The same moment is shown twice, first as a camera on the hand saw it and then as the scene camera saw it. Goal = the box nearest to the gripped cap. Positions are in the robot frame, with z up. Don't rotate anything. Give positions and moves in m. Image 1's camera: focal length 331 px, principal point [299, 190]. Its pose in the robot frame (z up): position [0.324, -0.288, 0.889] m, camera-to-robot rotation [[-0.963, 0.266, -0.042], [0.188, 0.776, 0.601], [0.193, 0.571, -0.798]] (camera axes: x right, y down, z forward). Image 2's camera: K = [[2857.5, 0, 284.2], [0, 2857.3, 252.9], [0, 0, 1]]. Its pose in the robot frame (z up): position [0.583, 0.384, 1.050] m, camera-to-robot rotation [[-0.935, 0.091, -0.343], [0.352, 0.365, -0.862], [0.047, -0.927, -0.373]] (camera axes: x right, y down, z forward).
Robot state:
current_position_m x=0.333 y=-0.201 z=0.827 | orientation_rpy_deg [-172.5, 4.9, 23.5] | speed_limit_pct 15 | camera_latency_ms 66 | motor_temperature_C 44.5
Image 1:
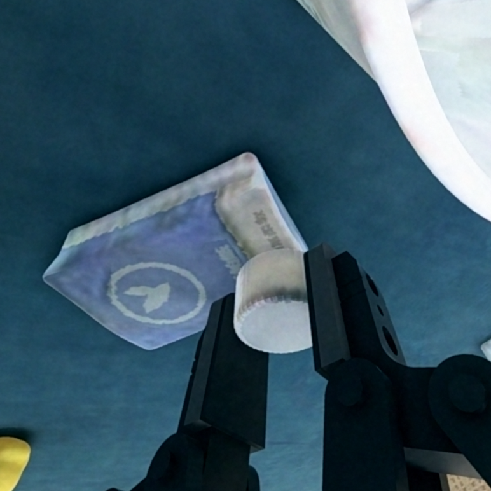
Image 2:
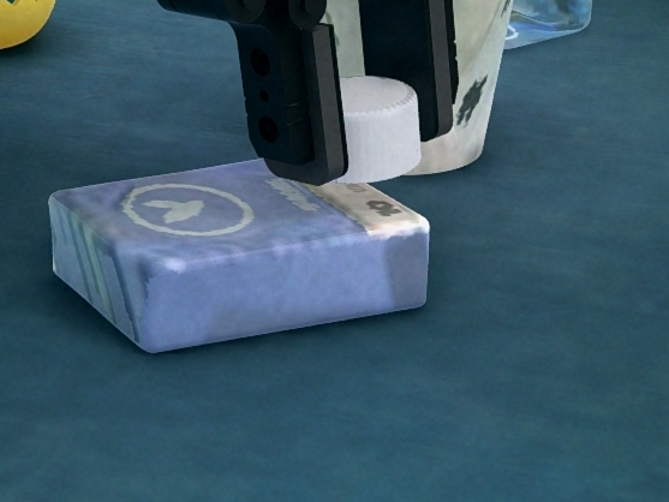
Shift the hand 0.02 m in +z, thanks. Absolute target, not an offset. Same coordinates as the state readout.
x=0.333 y=-0.201 z=0.847
